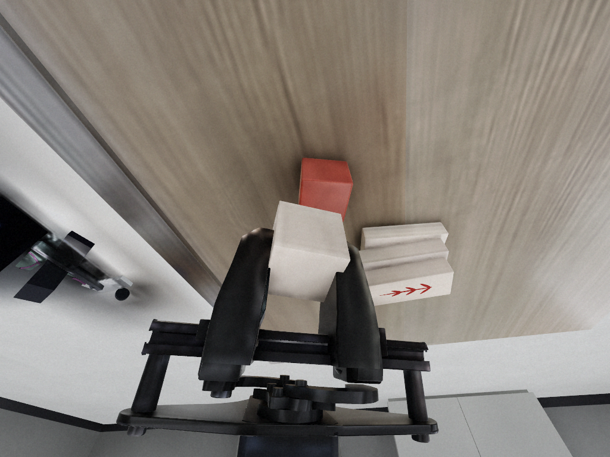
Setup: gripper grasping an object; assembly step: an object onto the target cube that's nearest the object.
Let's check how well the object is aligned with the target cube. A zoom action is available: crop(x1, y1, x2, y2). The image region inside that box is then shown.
crop(200, 100, 390, 290)
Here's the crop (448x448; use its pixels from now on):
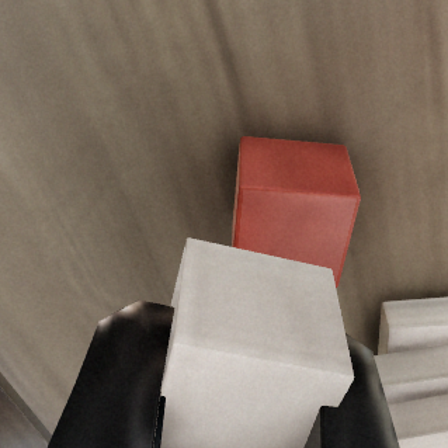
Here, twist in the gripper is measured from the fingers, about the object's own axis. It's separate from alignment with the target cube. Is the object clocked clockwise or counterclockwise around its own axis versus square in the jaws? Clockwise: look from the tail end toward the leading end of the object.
Clockwise
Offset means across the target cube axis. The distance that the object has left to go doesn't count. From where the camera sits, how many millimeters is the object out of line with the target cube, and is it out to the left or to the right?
11.9 mm, to the left
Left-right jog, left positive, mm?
-11.9 mm
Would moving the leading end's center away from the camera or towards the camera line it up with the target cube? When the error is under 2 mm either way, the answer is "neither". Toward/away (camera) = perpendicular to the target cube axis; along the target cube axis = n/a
Away
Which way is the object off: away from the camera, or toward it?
toward
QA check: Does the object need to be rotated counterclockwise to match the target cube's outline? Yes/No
Yes
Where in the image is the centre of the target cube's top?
(292, 242)
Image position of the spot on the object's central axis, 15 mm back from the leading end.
(242, 361)
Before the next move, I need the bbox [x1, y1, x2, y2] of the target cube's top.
[229, 186, 362, 290]
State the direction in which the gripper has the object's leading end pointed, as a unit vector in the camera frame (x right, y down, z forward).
[-0.01, -0.64, 0.77]
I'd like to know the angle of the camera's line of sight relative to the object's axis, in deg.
40.5
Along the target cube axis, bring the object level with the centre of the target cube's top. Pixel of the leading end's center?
(243, 226)
